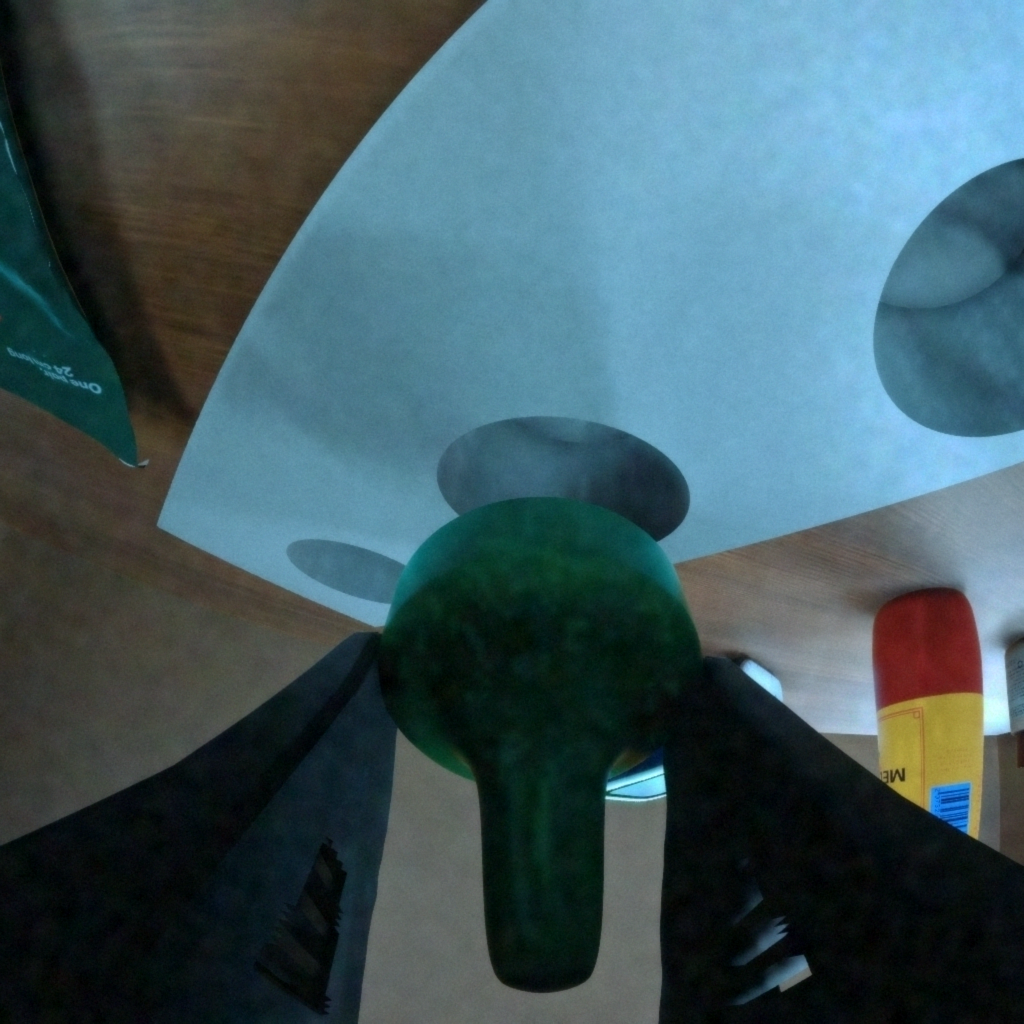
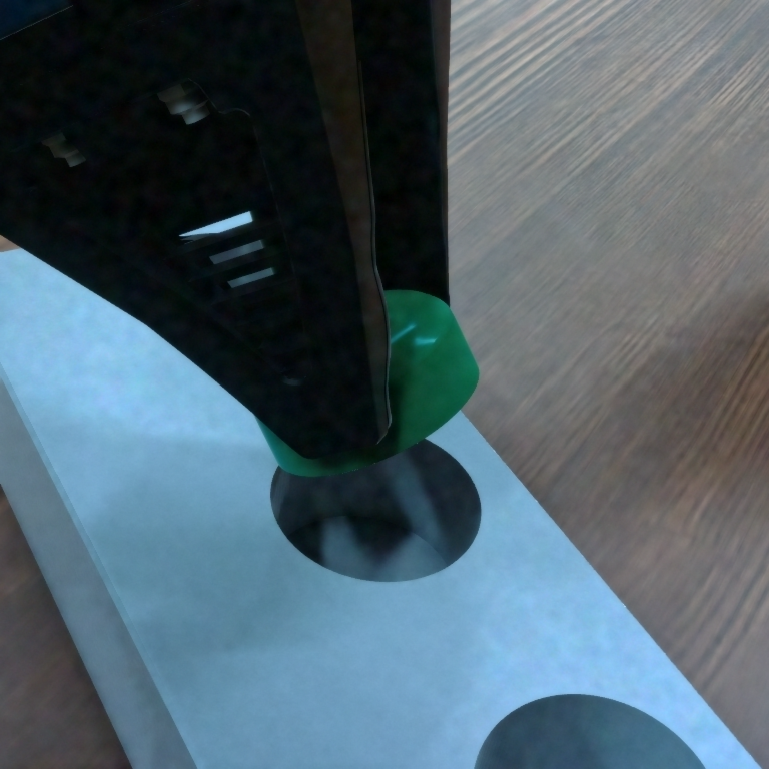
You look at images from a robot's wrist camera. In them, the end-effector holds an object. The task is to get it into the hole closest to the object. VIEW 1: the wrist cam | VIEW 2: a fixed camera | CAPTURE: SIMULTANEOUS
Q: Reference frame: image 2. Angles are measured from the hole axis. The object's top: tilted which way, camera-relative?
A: Away from the camera.

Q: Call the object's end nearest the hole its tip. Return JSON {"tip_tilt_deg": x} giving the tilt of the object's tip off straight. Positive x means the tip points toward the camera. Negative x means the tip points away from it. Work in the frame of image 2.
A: {"tip_tilt_deg": 13.5}

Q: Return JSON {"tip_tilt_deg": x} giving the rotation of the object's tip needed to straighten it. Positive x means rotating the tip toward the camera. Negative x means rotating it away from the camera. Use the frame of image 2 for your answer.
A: {"tip_tilt_deg": -13.5}

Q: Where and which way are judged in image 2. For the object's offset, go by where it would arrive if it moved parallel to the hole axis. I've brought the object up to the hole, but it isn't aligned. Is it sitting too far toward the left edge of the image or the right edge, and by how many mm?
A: The left edge, 2.9 mm

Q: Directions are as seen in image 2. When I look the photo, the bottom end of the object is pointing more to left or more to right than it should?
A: right

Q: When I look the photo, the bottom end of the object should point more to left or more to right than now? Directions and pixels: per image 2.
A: left

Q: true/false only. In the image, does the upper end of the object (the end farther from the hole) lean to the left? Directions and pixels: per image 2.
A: true
